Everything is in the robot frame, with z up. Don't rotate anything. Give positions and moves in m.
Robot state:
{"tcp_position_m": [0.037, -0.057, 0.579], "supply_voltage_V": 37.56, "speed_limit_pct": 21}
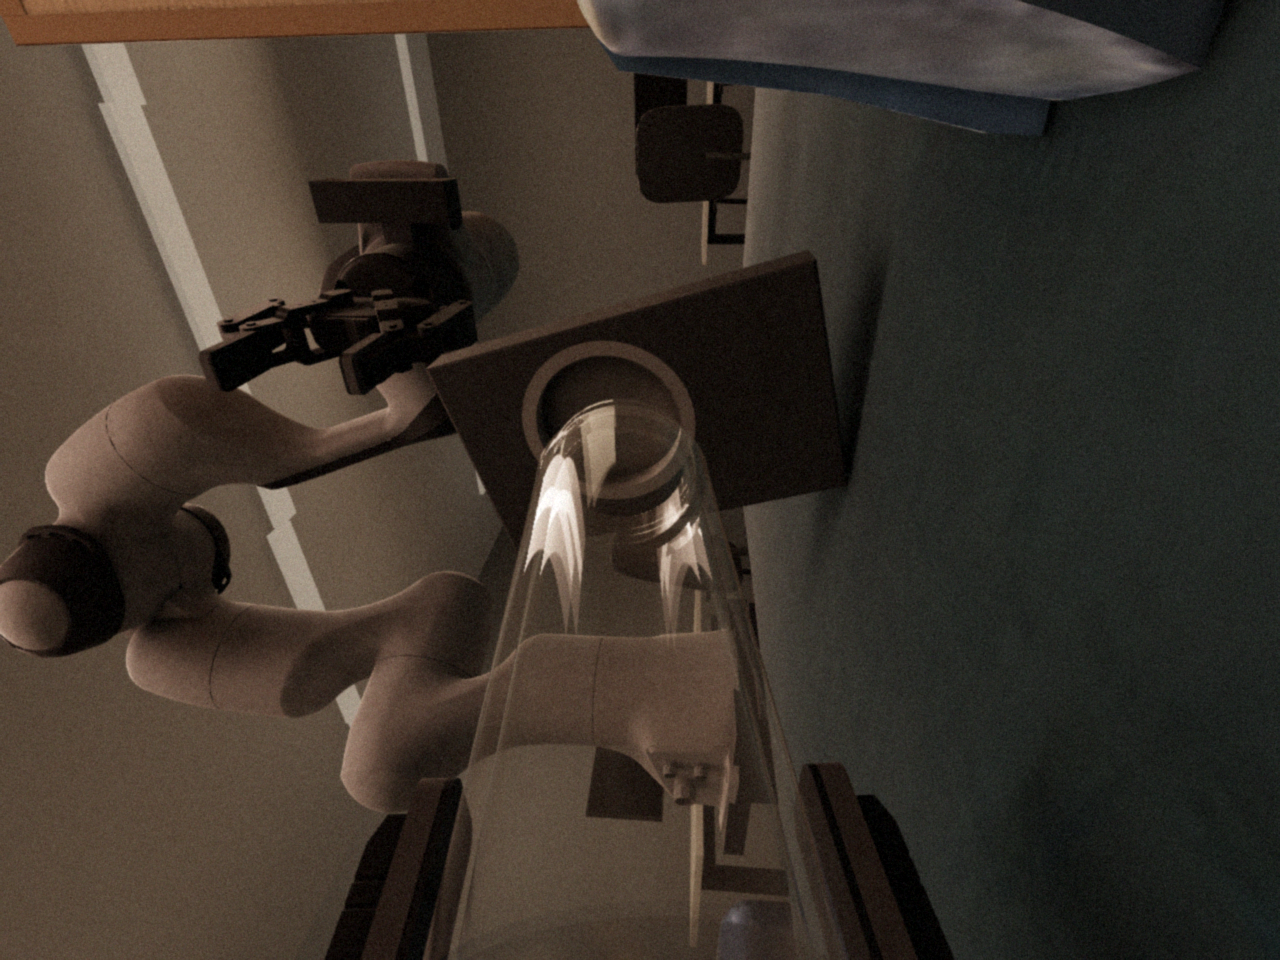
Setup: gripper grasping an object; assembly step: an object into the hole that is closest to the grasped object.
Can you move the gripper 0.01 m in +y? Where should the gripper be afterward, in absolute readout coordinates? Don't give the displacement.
[0.037, -0.047, 0.579]
